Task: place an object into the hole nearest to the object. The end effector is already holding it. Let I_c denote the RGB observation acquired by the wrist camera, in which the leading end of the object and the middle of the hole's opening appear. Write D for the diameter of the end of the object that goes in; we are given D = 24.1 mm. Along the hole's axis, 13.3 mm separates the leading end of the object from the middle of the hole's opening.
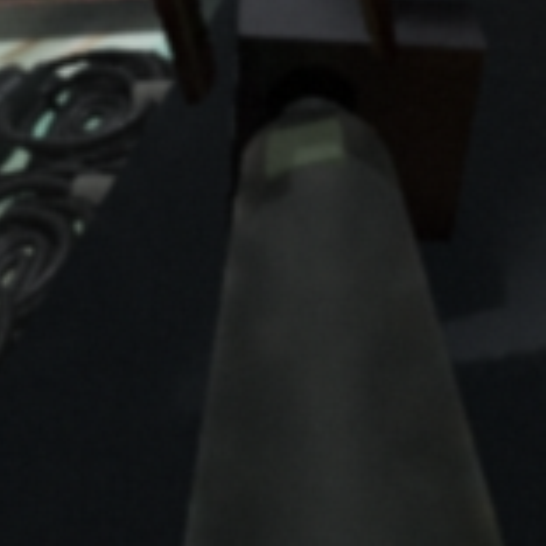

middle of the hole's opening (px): [311, 104]
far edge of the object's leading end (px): [317, 177]
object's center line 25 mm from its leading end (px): [316, 171]
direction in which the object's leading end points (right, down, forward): [0.04, -0.20, 0.98]
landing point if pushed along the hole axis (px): [311, 109]

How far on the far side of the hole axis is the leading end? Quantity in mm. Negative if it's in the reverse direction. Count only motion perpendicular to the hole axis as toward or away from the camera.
2

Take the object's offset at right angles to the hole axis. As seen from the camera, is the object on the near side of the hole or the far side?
far

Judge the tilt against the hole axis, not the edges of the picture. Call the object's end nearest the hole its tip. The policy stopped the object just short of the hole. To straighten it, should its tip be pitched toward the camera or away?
Its tip should be pitched toward the camera.

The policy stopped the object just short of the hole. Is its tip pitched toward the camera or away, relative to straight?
Its tip is pitched away from the camera.

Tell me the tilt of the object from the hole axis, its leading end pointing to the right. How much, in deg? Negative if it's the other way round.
0
